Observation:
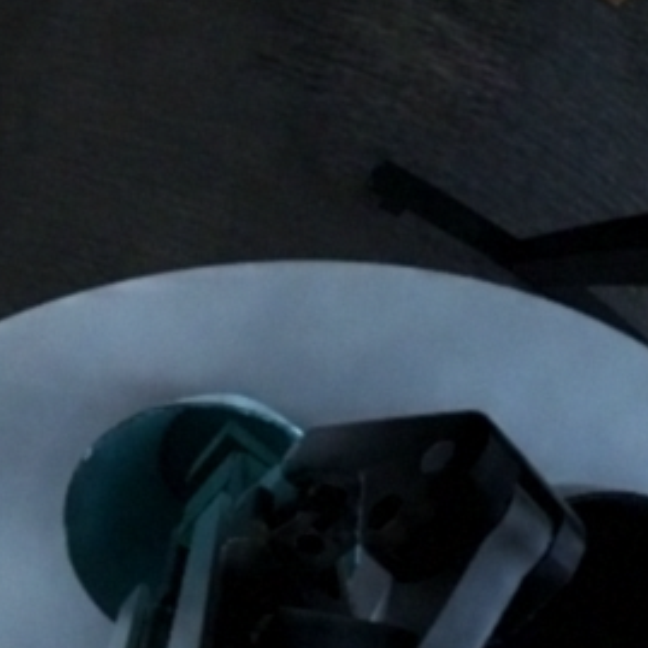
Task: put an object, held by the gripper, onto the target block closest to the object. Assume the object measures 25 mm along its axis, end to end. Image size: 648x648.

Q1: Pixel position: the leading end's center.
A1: (240, 499)
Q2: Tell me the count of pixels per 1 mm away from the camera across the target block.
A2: 2.6
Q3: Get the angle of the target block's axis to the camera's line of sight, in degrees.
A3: 18°
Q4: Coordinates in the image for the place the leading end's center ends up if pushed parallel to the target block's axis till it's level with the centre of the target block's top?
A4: (241, 483)
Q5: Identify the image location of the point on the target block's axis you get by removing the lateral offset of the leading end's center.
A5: (230, 497)
